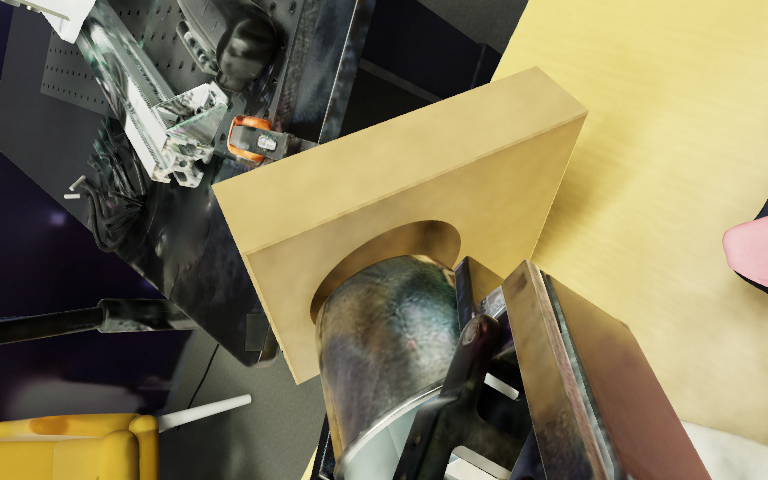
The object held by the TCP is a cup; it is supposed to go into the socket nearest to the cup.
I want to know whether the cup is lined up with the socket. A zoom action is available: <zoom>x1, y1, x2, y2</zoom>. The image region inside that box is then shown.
<zoom>210, 110, 580, 480</zoom>
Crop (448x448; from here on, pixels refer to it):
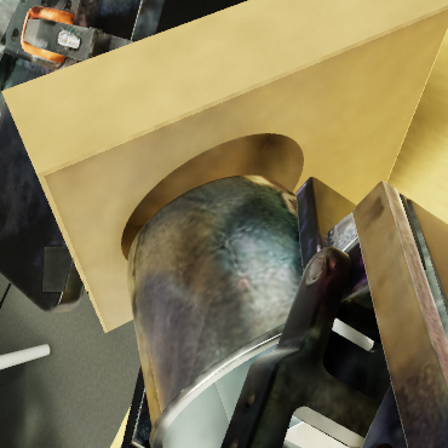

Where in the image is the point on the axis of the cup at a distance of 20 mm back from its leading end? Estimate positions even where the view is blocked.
(235, 282)

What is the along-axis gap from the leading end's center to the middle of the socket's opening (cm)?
0.58 cm

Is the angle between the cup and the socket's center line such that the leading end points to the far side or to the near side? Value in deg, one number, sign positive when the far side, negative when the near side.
5.4

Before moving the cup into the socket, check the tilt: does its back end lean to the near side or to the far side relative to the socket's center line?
near side

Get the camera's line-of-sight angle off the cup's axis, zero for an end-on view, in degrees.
59.0°

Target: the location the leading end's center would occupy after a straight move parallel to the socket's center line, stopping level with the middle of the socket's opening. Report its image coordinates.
(201, 219)

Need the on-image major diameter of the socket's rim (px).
207 px

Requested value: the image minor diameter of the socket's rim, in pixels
96 px

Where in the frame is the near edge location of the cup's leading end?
(182, 190)

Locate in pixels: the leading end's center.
(209, 232)

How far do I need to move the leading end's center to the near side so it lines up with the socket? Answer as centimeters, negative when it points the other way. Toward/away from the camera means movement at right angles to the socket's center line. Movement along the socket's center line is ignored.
0.13

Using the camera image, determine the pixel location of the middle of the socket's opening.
(216, 207)

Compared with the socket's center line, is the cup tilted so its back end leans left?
yes

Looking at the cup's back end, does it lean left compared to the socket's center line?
yes
